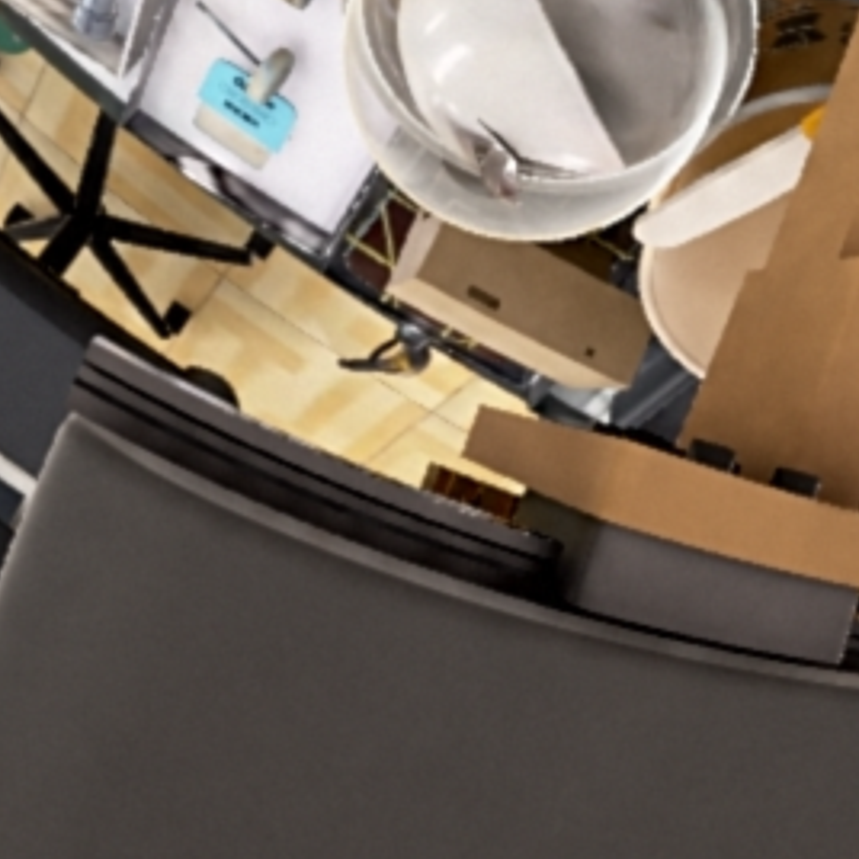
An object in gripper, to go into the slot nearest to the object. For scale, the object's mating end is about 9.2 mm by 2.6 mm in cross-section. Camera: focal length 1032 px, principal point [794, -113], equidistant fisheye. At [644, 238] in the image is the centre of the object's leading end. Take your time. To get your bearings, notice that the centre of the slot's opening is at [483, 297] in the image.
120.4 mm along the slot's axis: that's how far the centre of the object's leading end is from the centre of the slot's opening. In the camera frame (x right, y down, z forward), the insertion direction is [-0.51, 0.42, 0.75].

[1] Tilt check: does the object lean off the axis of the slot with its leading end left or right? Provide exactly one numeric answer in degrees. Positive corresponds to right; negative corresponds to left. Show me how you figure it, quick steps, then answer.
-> Leading end at [644, 238]
30 mm back along its center line: [740, 185]
If it were straight, that would be at [722, 210]
The difference has a component of 18.6 px right
At about 6.03 px/mm, that's 18.6 / 6.03 = 3.1 mm
Its tail end leans asin(3.1 / 30) = 6° that way, so its leading end points left
Answer: -6
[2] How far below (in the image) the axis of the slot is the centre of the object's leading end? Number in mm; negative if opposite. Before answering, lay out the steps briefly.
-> Leading end at [644, 238], slot at [483, 297]
Gap along the axis ≈ 120.4 mm
Pushed straight in, it lands at [479, 291]
Its miss has a component of 5.4 px up in the image
Scale that way ≈ 3.52 px/mm
Offset = 5.4 / 3.52 = 1.5 mm
Answer: -1.5
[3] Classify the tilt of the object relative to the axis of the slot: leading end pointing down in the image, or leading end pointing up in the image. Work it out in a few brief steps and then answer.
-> Leading end at [644, 238]
30 mm back along its center line: [740, 185]
If it were straight, that would be at [722, 210]
The difference has a component of 27.9 px up in the image
At about 6.47 px/mm, that's 27.9 / 6.47 = 4.3 mm
Its tail end leans asin(4.3 / 30) = 8° that way, so its leading end points down in the image
Answer: down
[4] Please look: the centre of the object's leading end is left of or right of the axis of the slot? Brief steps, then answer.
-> Leading end at [644, 238], slot at [483, 297]
Gap along the axis ≈ 120.4 mm
Pushed straight in, it lands at [479, 291]
Its miss has a component of 5.2 px left
Scale that way ≈ 3.5 px/mm
Offset = 5.2 / 3.5 = 1.5 mm
Answer: left
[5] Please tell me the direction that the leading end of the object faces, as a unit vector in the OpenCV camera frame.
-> [-0.59, 0.51, 0.62]
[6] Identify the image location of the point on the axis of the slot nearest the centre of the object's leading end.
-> [652, 247]
